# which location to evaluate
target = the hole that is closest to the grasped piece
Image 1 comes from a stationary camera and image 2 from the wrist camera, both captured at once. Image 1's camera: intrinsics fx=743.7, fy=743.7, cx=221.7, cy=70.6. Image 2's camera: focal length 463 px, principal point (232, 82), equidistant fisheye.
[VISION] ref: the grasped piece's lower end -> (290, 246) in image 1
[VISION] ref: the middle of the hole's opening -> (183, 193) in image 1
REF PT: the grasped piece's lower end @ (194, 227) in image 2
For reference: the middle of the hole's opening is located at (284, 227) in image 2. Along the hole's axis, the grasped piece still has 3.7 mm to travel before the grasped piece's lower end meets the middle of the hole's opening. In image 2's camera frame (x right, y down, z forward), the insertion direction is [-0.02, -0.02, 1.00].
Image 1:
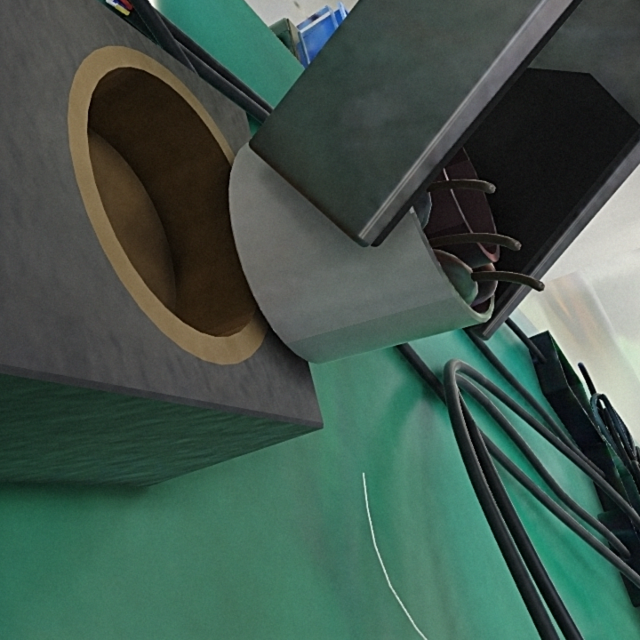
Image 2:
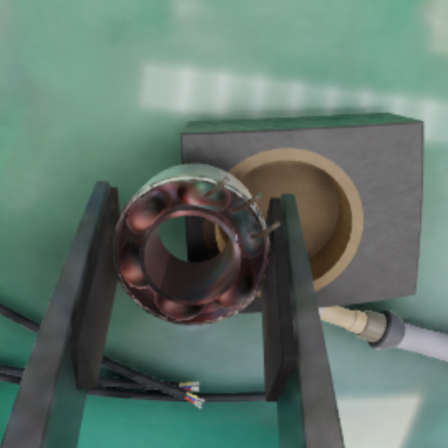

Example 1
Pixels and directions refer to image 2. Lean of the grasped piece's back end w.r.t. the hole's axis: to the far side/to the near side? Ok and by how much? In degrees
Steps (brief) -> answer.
Leading end at (194, 227)
30 mm back along its center line: (190, 252)
If it were straight, that would be at (188, 261)
The difference has a component of 8.7 px to the near side
At about 3.22 px/mm, that's 8.7 / 3.22 = 2.7 mm
Its back end leans asin(2.7 / 30) = 5° that way, so its leading end points to the far side
Answer: 5° to the near side
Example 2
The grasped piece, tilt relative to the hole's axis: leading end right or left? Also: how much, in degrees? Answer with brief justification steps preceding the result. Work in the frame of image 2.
Leading end at (194, 227)
30 mm back along its center line: (190, 252)
If it were straight, that would be at (188, 261)
The difference has a component of 3.7 px right
At about 3.52 px/mm, that's 3.7 / 3.52 = 1.1 mm
Its back end leans asin(1.1 / 30) = 2° that way, so its leading end points left
Answer: 2° left
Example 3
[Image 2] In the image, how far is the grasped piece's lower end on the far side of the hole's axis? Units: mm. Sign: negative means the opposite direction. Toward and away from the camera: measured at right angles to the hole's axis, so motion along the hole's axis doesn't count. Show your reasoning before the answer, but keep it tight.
Image 2: leading end at (194, 227), hole at (284, 227)
Image 1: leading end at (290, 246), hole at (183, 193)
Let g be the gap along the axis, d the offset away from image 2's camera, and s the offset to the right in image 2
s ≈ -31.3 mm
In image 2 it looks -11.3 mm out along the axis: 0.35 g + 0.9 d + 0.25 s = -11.3
In image 1 it looks 14.8 mm out along the axis: 0.89 g + 0.21 d - 0.4 s = 14.8
Solving: g = 3.8 mm, d = -5.3 mm
Answer: -5.3
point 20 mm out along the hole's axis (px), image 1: (280, 145)
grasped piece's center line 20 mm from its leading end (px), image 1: (381, 215)
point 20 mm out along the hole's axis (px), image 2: (293, 248)
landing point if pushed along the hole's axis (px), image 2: (195, 224)
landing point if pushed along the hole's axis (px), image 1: (275, 253)
